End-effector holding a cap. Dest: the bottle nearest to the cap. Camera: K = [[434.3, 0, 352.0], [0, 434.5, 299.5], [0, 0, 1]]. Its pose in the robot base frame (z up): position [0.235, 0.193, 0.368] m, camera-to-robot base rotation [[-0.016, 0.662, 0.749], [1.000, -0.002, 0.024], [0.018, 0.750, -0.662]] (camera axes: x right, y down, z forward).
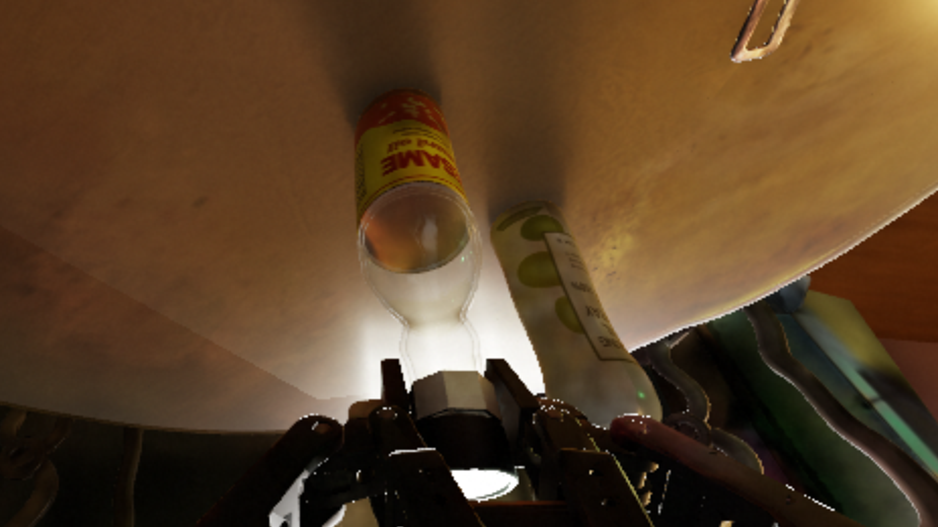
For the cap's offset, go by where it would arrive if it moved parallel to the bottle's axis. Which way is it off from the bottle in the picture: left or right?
Left

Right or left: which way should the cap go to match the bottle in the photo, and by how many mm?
Right, 2 mm

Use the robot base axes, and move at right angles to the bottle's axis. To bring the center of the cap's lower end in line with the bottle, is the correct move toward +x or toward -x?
-x

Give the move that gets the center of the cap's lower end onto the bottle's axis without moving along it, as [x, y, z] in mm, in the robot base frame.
[-4.1, 0.9, 0.0]

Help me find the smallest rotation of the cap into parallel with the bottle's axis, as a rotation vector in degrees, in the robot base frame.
[0, -1, 0]

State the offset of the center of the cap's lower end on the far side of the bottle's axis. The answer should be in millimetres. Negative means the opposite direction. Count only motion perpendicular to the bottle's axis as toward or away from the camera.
4

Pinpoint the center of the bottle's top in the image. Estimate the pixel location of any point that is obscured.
[455, 428]

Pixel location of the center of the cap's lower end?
[451, 435]

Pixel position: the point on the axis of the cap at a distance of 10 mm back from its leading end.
[456, 465]

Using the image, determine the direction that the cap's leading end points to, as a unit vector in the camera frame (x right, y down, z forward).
[-0.02, -0.76, 0.65]

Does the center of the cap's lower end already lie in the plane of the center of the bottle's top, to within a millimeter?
Yes

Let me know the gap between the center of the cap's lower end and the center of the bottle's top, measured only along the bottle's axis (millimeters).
1

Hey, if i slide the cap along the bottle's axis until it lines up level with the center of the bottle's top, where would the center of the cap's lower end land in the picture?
[450, 433]

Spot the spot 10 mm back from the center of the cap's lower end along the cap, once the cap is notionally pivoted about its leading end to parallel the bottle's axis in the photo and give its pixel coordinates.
[456, 465]
